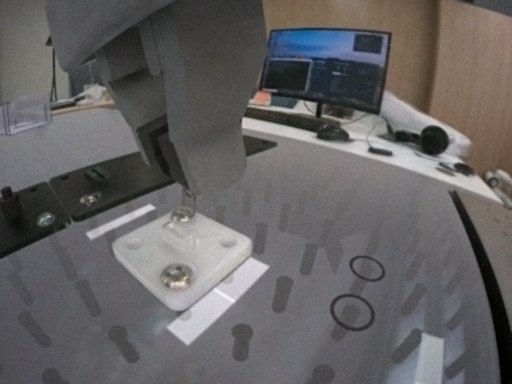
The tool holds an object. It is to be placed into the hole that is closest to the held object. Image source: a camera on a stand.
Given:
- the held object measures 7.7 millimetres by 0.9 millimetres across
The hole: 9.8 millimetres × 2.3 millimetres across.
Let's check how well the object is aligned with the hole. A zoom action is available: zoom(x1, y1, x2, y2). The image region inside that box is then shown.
zoom(130, 160, 230, 260)
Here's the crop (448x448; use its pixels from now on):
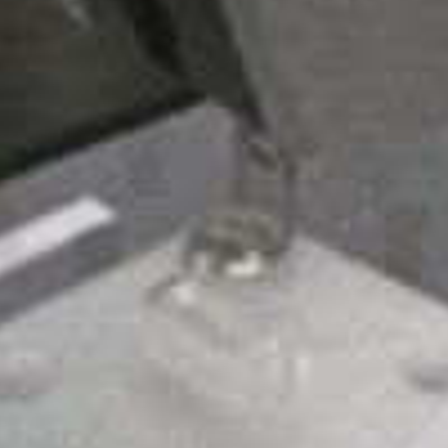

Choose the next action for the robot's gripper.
Swing the object's top 3.8° left and 2.6° toward the camera, pivoting on its lower end. Twist it 9.3° counterclockwise, as seen from its top. Move the object 4 mm left and 2 mm toward the camera. Then guide it straight in.
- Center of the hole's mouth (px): (217, 308)
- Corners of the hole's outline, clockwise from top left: (168, 290), (189, 279), (270, 327), (248, 340)
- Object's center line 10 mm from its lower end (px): (265, 140)
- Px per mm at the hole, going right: 12.6
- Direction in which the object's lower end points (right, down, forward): [-0.14, 0.92, 0.36]
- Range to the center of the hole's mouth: 8.6 cm
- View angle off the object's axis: 61.2°
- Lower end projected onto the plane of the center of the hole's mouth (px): (264, 289)
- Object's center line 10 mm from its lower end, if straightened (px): (256, 143)
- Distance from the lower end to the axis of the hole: 4 mm
